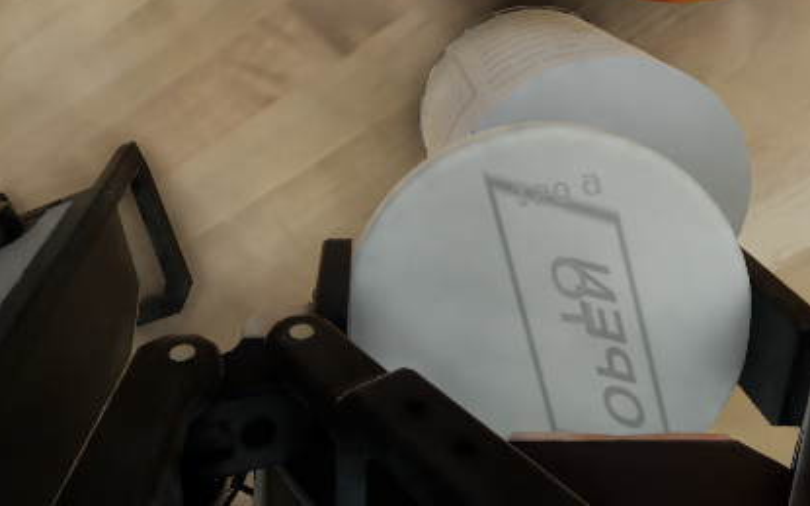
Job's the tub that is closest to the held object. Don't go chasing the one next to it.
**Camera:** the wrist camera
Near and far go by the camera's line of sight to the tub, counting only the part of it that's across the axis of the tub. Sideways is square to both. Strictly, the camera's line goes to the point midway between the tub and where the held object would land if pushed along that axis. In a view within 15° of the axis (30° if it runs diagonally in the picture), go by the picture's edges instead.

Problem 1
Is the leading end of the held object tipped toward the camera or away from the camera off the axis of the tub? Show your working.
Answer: Leading end at (536,312)
10 mm back along its center line: (548,330)
If it were straight, that would be at (547,339)
The difference has a component of 7.6 px toward the camera
At about 4.43 px/mm, that's 7.6 / 4.43 = 1.7 mm
Its rear end leans asin(1.7 / 10) = 10° that way, so its leading end points away from the camera
Answer: away
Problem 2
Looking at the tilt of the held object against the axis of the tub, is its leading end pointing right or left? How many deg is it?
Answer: left, 5°
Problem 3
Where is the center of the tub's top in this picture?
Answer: (596,206)
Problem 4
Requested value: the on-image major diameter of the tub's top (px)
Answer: 314 px
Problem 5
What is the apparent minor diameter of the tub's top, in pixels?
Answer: 270 px
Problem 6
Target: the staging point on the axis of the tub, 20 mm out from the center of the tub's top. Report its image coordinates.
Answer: (623,242)
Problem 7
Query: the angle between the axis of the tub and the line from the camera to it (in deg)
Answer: 29°
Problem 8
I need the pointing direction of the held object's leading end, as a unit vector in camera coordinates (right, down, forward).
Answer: [0.04, -0.18, 0.98]
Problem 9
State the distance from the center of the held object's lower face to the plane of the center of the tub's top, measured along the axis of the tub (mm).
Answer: 32.8 mm
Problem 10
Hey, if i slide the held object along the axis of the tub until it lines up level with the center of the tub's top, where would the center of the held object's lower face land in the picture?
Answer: (508,243)
